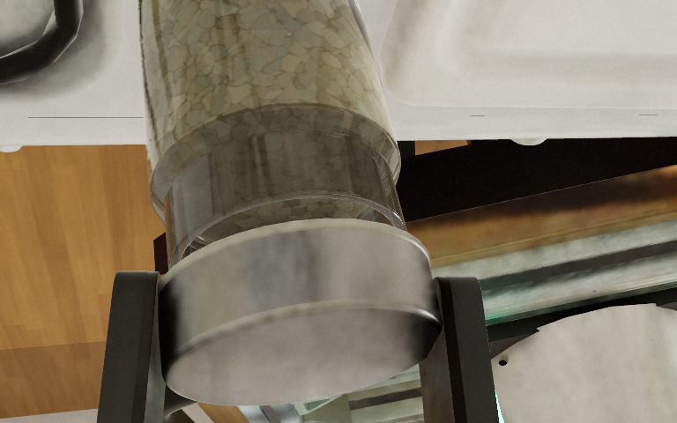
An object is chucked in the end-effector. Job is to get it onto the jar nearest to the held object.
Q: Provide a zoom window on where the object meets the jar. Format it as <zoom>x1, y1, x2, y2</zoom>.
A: <zoom>20, 3, 440, 423</zoom>
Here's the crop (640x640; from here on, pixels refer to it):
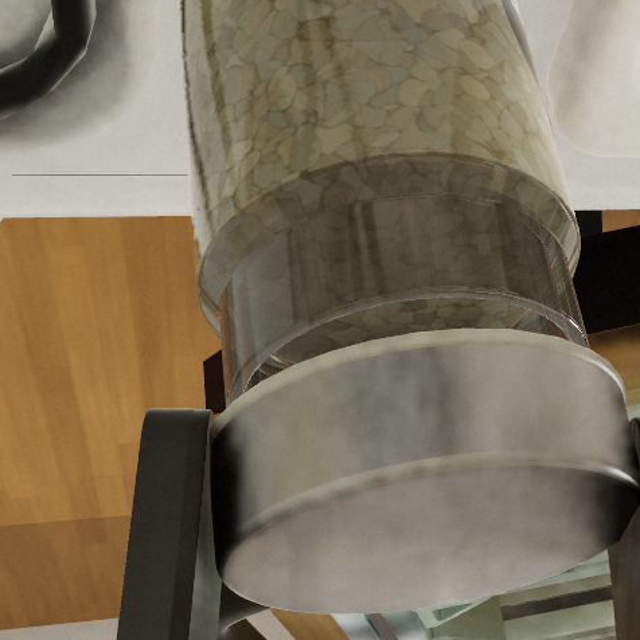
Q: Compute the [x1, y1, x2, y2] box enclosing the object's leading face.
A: [203, 324, 622, 507]
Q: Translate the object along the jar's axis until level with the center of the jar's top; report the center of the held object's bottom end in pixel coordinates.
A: (415, 415)
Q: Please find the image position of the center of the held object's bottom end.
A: (417, 428)
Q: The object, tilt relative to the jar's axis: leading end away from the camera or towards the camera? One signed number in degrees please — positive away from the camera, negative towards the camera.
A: -3
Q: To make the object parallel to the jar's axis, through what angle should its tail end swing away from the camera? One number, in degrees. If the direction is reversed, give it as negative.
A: -3
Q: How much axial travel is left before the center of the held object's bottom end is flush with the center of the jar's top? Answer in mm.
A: 1.6 mm
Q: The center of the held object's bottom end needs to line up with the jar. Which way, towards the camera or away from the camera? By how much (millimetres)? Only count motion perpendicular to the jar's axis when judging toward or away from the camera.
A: Towards, 5.1 mm
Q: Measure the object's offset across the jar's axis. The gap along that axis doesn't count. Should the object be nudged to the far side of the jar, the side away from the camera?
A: No
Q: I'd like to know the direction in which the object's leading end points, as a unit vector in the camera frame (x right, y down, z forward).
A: [-0.17, -0.86, 0.47]
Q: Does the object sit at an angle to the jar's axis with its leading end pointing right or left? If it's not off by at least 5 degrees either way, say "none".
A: none
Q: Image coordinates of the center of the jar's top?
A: (412, 393)
